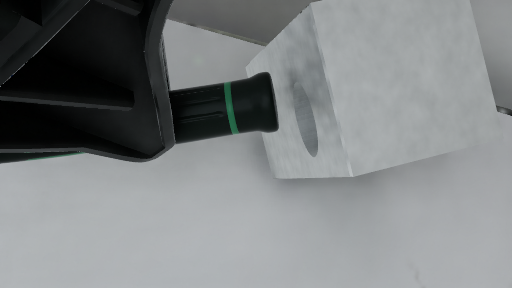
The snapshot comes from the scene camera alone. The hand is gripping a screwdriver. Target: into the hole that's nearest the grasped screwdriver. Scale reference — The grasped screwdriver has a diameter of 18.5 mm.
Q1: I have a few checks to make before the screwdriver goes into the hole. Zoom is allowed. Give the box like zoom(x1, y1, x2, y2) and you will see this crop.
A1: zoom(130, 0, 370, 240)
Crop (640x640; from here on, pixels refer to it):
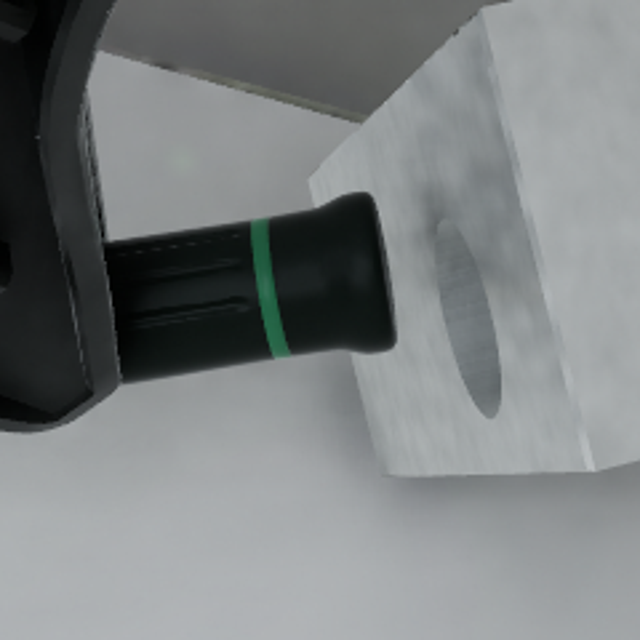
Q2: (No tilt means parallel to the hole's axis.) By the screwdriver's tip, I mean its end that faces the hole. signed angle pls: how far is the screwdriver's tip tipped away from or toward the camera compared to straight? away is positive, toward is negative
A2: -13°
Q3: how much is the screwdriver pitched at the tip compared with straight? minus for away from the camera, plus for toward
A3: +13°
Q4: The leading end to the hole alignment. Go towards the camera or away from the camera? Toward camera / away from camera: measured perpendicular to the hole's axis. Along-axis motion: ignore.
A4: towards
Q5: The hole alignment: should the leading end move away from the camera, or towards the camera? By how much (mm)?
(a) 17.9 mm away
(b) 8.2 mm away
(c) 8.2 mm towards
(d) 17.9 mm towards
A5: c
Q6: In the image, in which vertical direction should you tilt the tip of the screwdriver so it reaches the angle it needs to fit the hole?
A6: Up
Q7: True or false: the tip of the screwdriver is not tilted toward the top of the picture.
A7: True
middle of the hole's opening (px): [467, 319]
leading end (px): [389, 269]
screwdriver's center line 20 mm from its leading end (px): [215, 297]
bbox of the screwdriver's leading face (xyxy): [376, 189, 401, 348]
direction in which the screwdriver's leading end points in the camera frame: [0.99, -0.15, -0.07]
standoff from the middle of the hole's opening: 5.6 mm
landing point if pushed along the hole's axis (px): [435, 258]
